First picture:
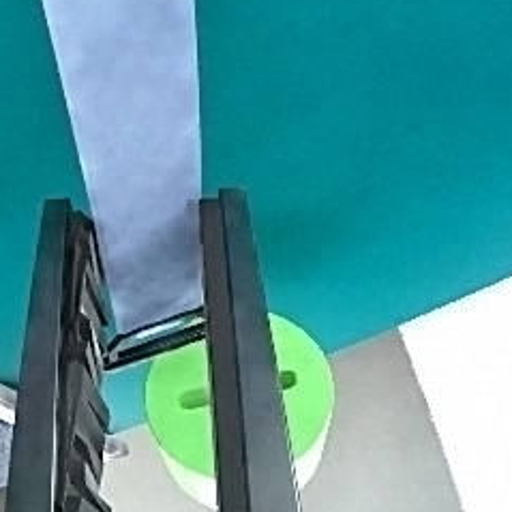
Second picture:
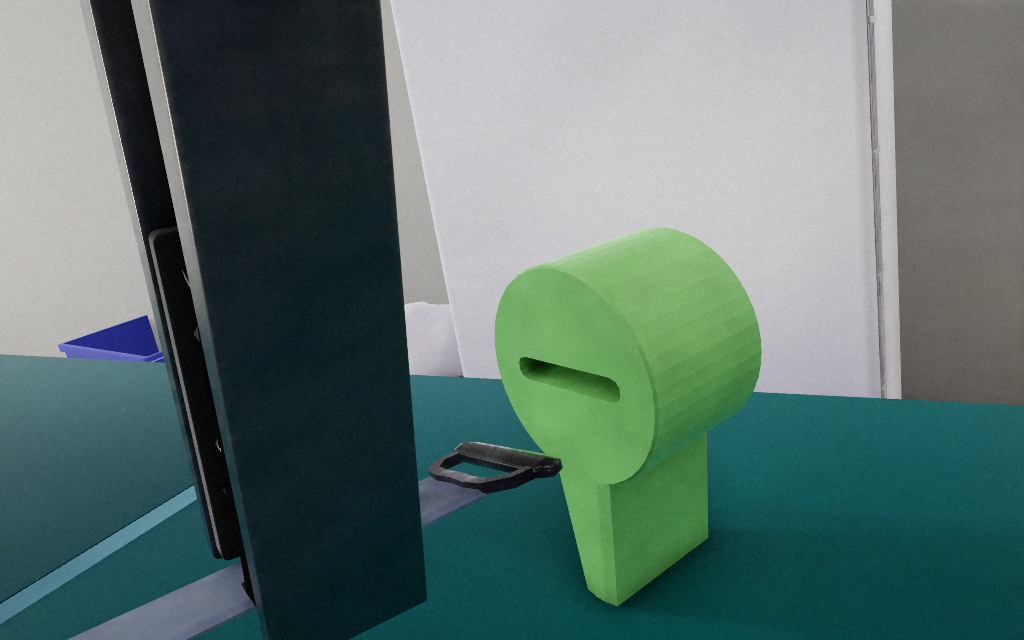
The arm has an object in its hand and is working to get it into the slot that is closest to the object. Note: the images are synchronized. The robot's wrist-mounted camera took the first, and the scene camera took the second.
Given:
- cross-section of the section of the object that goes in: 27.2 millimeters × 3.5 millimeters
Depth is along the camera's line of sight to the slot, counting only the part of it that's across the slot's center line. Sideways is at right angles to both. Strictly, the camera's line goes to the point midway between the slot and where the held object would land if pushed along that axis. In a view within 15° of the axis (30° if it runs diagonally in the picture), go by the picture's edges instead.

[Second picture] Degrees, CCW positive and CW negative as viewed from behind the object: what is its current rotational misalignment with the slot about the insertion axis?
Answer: 10°
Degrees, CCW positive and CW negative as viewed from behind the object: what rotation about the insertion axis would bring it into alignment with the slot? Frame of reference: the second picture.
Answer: -10°
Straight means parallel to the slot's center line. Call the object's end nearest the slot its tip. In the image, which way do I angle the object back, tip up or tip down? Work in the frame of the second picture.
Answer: Tip up
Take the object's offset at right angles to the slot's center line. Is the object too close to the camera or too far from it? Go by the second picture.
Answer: Too close
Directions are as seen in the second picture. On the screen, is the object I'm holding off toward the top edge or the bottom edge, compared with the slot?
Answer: bottom
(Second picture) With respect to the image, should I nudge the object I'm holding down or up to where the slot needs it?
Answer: up
